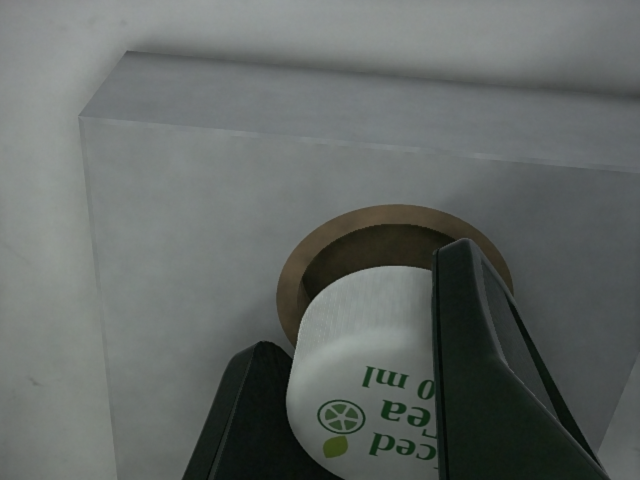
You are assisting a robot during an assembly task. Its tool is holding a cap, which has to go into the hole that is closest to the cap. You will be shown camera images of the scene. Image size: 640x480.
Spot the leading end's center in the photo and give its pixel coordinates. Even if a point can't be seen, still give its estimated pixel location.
[398, 348]
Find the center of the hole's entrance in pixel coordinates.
[393, 305]
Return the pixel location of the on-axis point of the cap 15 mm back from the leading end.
[394, 421]
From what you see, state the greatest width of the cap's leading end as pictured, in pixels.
204 px
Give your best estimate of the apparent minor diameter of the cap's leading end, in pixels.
154 px
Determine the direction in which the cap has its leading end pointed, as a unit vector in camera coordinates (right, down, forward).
[0.13, -0.54, 0.83]
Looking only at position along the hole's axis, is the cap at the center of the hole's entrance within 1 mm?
No
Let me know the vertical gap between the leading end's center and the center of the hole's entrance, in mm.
10 mm
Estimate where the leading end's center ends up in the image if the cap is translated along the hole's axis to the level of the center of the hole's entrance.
[396, 305]
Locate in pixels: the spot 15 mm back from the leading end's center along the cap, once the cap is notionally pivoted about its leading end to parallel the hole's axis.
[402, 423]
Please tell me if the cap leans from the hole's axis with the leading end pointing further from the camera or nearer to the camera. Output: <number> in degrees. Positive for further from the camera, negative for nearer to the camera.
0.9
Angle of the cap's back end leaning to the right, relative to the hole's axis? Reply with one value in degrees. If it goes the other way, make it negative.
-4.3
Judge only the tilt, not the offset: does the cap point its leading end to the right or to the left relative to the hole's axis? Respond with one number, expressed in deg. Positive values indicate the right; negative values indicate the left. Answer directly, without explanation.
4.3
